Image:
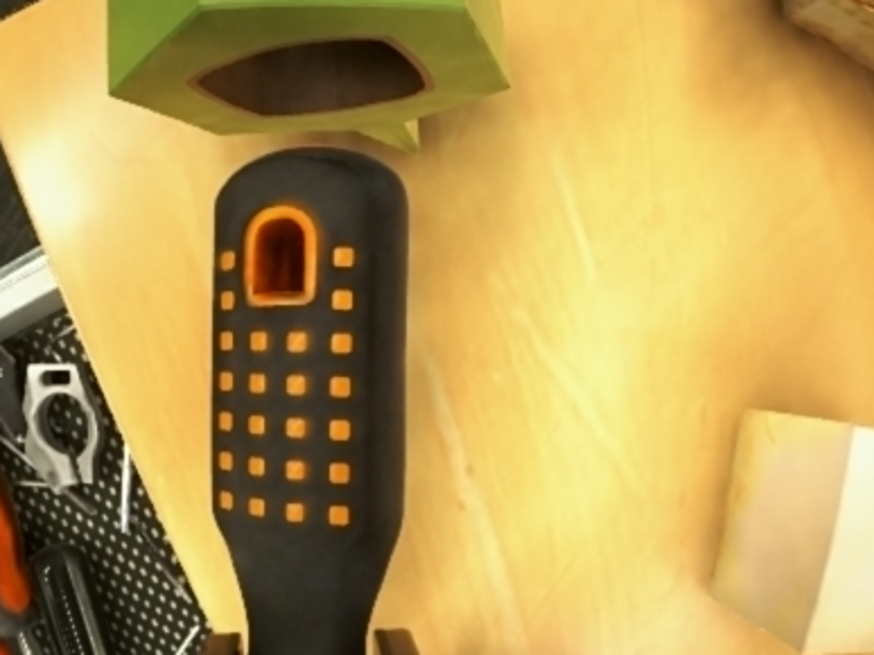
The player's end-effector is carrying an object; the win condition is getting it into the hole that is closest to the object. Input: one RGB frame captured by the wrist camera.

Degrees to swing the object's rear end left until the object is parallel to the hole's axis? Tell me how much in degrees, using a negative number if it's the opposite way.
-4

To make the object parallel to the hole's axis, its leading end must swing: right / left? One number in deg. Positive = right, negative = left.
-4

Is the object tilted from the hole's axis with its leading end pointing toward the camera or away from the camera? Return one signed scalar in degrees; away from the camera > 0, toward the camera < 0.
1

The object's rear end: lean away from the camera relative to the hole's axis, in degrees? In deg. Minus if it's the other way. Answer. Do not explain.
-1

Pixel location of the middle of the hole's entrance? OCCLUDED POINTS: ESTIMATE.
(314, 81)

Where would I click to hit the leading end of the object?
(316, 149)

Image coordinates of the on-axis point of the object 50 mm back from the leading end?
(313, 448)

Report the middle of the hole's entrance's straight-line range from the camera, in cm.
12.1 cm

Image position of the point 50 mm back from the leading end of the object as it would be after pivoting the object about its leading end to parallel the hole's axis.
(332, 447)

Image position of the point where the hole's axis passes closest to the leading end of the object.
(318, 144)

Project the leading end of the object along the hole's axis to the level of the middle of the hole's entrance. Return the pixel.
(312, 87)
